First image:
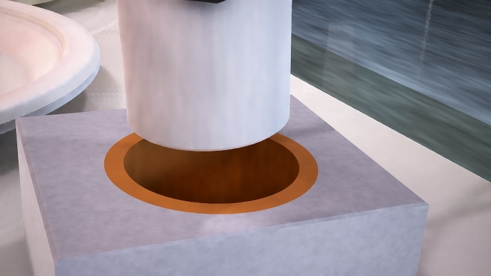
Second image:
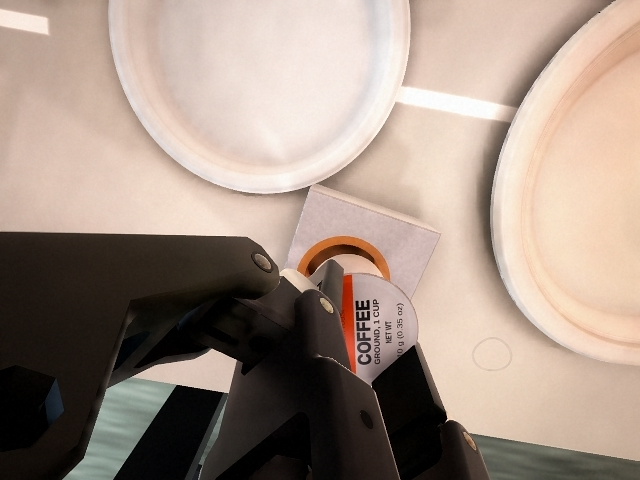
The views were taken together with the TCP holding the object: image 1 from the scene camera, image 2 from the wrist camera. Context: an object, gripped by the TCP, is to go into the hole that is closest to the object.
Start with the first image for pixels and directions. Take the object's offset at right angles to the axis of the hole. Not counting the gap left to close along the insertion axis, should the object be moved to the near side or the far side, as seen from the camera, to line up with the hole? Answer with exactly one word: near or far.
near
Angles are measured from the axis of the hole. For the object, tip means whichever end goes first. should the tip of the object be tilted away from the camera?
no
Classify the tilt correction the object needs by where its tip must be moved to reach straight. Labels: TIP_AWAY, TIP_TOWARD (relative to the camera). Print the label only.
TIP_TOWARD
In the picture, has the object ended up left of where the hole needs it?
Yes
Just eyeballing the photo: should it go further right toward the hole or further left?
It should go further right.
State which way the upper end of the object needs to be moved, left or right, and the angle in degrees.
Right, 4.0 degrees
